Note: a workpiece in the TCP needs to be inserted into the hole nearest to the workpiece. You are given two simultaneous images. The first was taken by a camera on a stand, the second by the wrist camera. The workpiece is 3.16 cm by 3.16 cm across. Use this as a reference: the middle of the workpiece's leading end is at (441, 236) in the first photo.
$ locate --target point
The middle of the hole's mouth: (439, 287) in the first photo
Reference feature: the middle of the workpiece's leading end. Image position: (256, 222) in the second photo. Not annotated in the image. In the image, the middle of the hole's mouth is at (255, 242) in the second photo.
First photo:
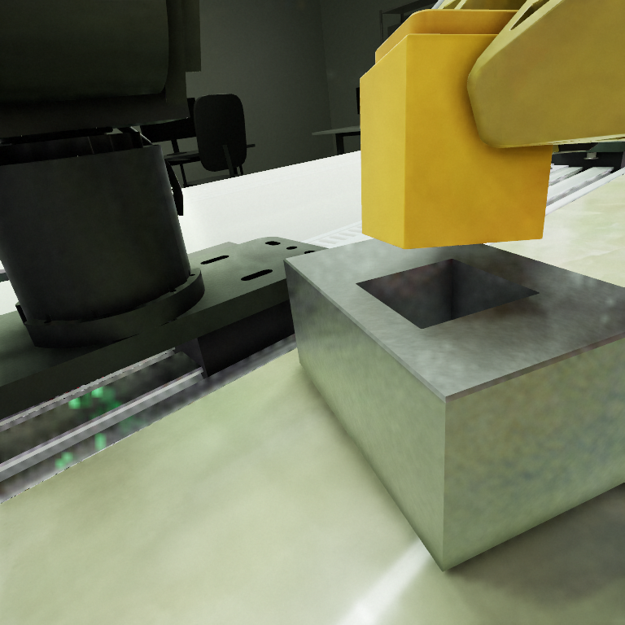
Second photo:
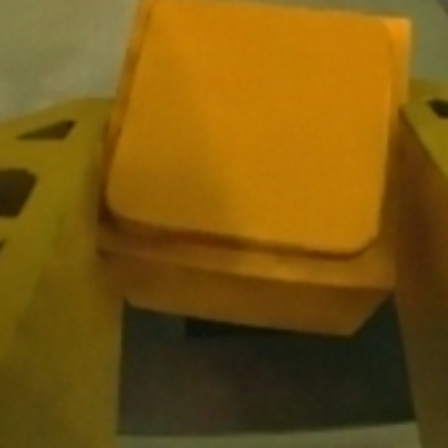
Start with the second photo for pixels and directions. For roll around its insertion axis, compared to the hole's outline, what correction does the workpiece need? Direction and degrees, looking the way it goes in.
Counterclockwise 10°
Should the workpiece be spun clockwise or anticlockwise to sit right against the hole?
anticlockwise
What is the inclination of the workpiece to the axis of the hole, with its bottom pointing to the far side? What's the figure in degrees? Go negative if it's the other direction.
8
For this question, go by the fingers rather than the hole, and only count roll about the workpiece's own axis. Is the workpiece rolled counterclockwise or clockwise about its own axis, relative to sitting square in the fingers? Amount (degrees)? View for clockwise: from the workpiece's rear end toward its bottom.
Clockwise, 11 degrees
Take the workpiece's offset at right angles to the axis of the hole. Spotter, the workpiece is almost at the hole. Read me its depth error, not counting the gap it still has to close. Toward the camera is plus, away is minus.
+1.9 mm
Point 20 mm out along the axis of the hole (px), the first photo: (440, 209)
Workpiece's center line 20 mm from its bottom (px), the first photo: (444, 149)
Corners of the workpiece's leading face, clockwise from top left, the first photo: (361, 233), (467, 226), (543, 239), (403, 249)
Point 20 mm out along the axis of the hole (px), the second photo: (239, 196)
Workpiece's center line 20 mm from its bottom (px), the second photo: (256, 183)
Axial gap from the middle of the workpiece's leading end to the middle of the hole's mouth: 12.9 mm
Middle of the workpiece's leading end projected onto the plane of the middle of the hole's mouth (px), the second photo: (265, 250)
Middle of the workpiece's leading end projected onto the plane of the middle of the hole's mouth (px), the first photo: (440, 284)
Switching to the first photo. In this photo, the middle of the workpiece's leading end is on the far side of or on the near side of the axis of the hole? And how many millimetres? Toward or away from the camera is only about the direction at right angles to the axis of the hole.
Far side, 2.2 mm
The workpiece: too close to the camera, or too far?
Too far
